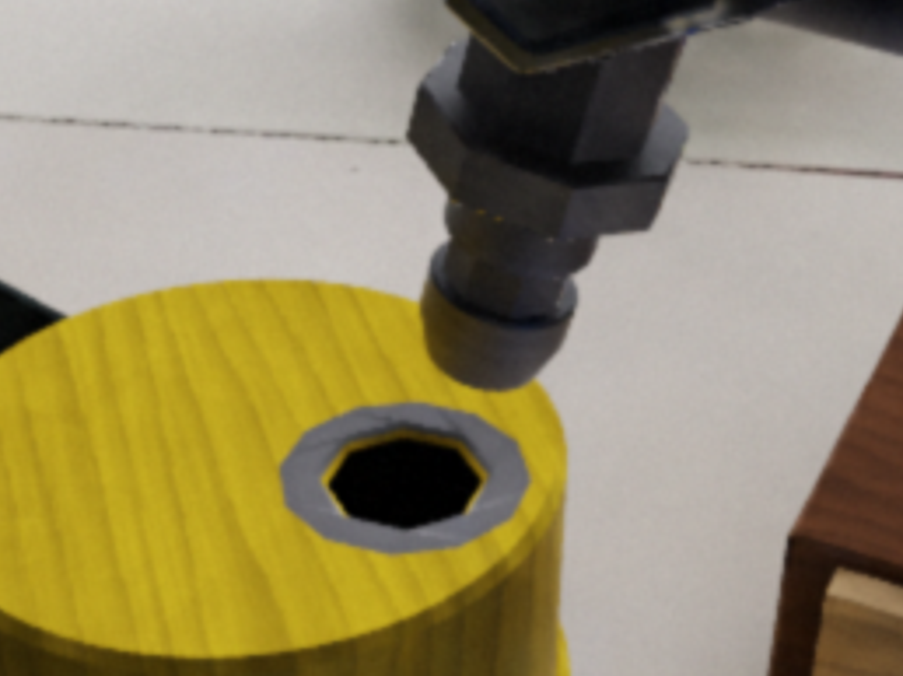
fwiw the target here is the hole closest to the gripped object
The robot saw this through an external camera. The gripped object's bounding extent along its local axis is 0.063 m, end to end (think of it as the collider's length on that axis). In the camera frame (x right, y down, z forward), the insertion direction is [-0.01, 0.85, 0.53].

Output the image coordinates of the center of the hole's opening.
(405, 473)
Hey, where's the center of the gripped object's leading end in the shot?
(481, 354)
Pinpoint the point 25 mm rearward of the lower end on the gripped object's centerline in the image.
(561, 93)
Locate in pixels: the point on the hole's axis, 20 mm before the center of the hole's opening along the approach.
(402, 281)
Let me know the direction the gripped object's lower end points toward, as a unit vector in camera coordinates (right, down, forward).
[-0.22, 0.77, 0.60]
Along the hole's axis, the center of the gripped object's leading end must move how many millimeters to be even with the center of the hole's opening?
16.7 mm
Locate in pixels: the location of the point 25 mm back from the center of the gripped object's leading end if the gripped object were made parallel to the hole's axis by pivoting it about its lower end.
(486, 68)
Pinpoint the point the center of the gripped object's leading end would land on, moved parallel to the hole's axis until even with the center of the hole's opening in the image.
(478, 515)
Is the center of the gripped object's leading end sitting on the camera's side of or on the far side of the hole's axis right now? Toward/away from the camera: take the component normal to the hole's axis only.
Camera's side
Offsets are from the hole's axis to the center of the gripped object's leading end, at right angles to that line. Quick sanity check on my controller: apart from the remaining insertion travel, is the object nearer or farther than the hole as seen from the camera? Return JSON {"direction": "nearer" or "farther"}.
{"direction": "nearer"}
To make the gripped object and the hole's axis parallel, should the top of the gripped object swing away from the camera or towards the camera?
Away
